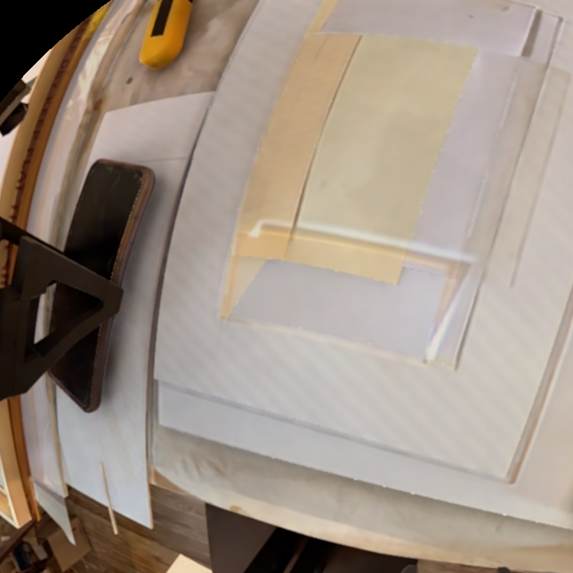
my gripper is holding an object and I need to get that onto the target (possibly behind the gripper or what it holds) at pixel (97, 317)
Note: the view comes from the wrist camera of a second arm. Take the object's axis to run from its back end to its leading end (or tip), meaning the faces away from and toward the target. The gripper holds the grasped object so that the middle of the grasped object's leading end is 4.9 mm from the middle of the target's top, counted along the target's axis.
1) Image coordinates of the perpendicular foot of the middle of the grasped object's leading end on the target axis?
(91, 318)
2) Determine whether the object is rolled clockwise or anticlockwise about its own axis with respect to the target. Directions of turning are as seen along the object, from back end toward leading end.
clockwise
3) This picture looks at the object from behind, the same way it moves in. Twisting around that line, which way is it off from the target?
Clockwise.
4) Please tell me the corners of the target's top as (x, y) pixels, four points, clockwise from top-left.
(101, 112), (217, 90), (152, 533), (64, 482)
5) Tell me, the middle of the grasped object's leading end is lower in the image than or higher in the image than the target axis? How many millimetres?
21.7 mm higher
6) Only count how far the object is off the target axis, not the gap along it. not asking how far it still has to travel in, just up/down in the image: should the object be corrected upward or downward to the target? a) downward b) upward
a
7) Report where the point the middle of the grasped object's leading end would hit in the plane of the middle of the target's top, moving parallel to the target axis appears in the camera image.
(97, 283)
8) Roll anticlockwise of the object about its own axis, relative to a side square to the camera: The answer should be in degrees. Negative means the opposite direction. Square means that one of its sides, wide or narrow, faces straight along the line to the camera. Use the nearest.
-16.7
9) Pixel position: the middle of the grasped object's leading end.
(91, 283)
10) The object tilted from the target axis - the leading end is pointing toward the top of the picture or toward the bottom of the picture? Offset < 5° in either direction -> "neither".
neither
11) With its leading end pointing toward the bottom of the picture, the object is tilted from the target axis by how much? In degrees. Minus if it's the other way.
1.3
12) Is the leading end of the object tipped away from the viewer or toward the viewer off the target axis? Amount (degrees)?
5.2° toward
